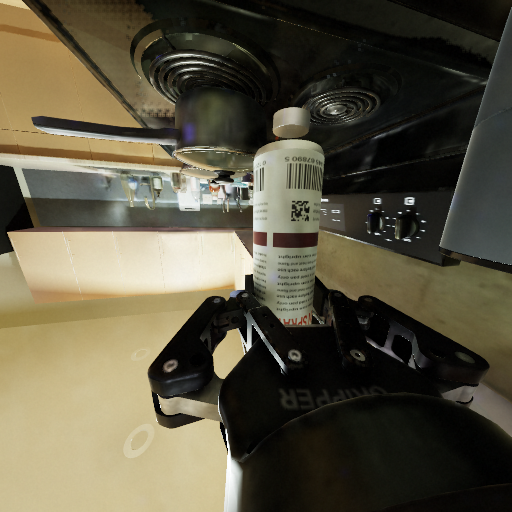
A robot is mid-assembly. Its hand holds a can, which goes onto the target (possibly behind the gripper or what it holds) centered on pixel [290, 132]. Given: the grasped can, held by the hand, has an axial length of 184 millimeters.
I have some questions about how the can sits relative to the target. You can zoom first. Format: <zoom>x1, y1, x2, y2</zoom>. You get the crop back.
<zoom>200, 100, 380, 280</zoom>
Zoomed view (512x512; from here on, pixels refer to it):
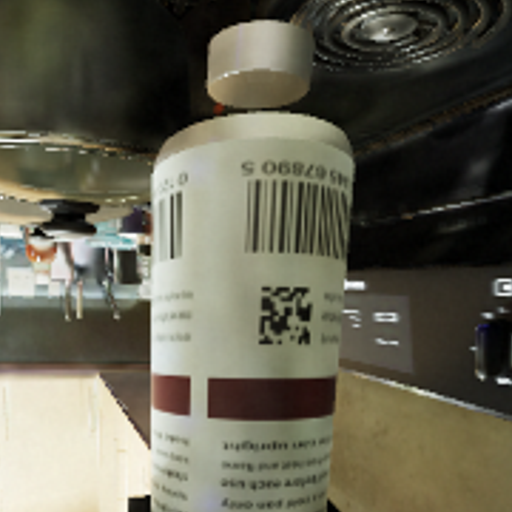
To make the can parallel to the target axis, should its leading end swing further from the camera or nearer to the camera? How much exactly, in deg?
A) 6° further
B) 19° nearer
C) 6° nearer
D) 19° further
C
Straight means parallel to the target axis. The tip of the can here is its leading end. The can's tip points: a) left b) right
a
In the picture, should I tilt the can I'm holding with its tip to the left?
No
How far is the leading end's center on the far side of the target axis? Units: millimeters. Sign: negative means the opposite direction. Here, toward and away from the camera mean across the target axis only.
+3
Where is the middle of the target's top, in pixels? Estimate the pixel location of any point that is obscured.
(257, 92)
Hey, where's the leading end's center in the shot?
(251, 153)
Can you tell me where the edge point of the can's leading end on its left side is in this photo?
(159, 157)
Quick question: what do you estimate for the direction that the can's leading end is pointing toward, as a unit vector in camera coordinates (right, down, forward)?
[0.01, -0.98, -0.20]
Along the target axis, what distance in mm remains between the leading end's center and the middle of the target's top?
13 mm
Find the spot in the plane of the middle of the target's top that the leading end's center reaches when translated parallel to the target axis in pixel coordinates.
(255, 96)
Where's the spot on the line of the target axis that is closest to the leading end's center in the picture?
(252, 150)
